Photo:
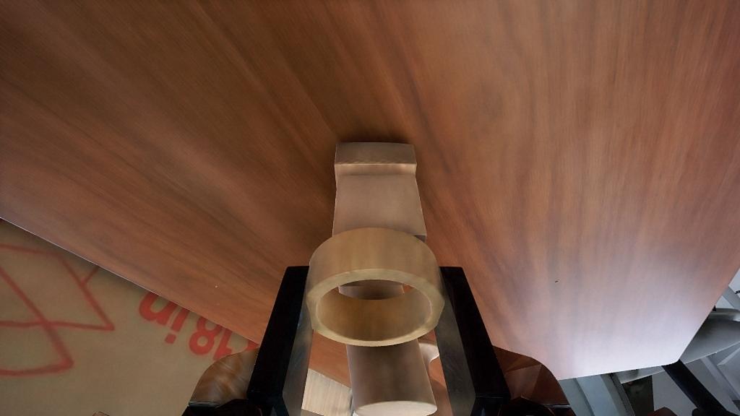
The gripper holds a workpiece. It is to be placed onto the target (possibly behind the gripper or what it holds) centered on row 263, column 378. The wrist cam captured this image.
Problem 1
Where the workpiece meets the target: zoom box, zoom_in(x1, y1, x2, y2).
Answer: zoom_in(300, 190, 500, 390)
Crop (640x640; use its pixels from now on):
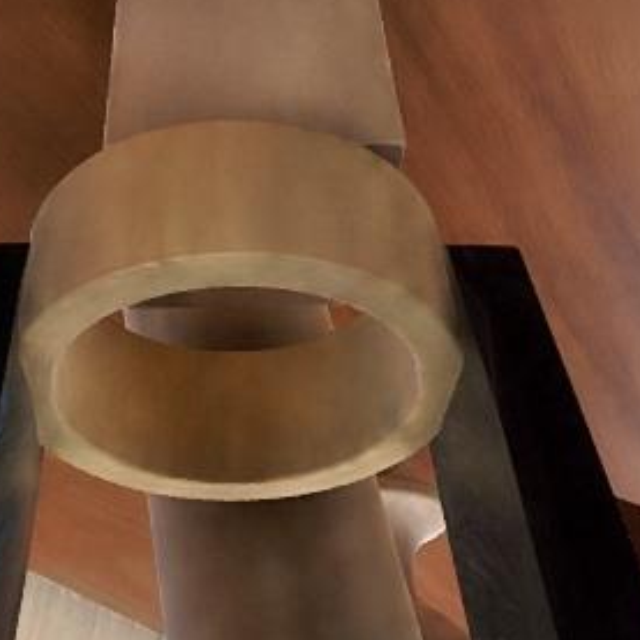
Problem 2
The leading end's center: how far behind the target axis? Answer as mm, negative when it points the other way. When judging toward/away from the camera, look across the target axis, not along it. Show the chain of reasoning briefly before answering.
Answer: Leading end at [233, 258], target at [251, 236]
Gap along the axis ≈ 2.5 mm
Pushed straight on, it lands at [232, 237]
Its miss has a component of 0.3 px away from the viewer
Scale that way ≈ 5.61 px/mm
Offset = 0.3 / 5.61 = 0.1 mm
So: 0.1
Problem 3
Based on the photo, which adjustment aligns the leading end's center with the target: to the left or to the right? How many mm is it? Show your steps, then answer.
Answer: Leading end at [233, 258], target at [251, 236]
Gap along the axis ≈ 2.5 mm
Pushed straight on, it lands at [232, 237]
Its miss has a component of 18.5 px to the left
Scale that way ≈ 9.79 px/mm
Offset = 18.5 / 9.79 = 1.9 mm
So: 1.9 mm right
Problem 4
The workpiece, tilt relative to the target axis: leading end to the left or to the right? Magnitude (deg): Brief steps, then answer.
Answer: Leading end at [233, 258]
10 mm back along its center line: [235, 346]
If it were straight, that would be at [236, 350]
The difference has a component of 0.8 px to the left
At about 10.77 px/mm, that's 0.8 / 10.77 = 0.1 mm
Its tail end leans asin(0.1 / 10) = 1° that way, so its leading end points to the right
So: 1° right
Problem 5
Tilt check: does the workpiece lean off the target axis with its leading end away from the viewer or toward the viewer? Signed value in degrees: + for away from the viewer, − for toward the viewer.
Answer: 4
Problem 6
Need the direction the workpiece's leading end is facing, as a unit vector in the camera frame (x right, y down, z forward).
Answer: [-0.01, -0.66, 0.76]
